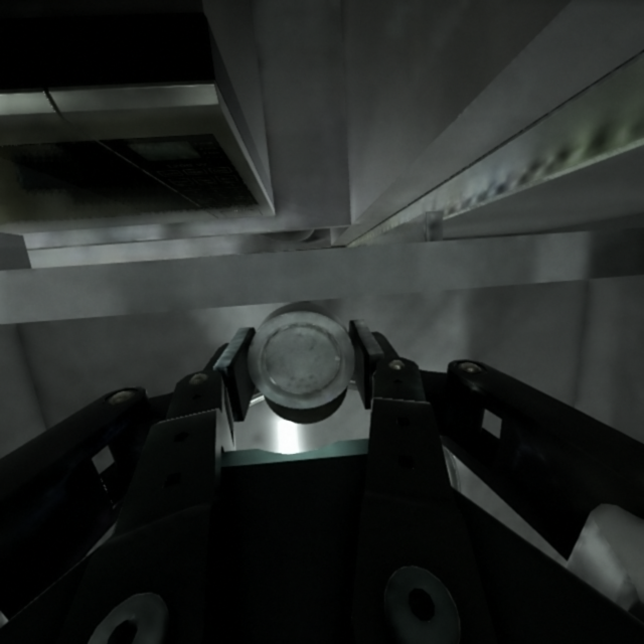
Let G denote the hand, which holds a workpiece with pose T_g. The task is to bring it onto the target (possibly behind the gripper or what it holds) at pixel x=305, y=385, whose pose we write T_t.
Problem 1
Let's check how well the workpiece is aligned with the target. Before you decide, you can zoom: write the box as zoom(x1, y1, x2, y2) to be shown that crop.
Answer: zoom(170, 130, 490, 450)
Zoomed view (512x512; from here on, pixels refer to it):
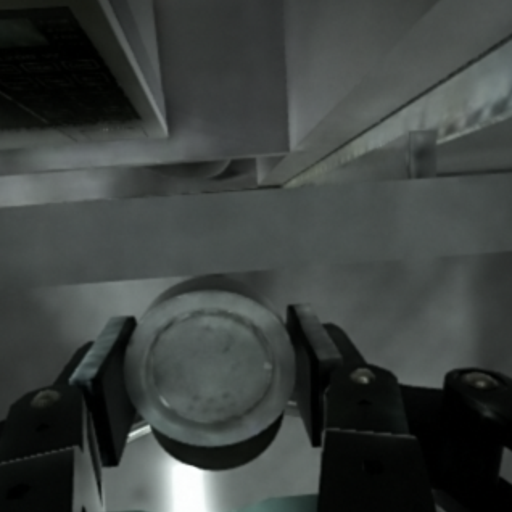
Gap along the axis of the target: 9.9 mm
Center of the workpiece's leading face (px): (212, 351)
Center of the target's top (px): (216, 408)
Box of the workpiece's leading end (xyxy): [134, 276, 288, 417]

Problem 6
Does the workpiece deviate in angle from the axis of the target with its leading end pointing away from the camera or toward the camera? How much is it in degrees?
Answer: Toward, 8°

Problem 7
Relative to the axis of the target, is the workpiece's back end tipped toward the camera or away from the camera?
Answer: Away
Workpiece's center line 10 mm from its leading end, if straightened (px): (212, 362)

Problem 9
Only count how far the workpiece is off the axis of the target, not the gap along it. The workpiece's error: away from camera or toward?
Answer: Toward the camera.
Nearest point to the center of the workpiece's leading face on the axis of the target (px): (216, 423)
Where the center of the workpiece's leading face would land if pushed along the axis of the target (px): (212, 341)
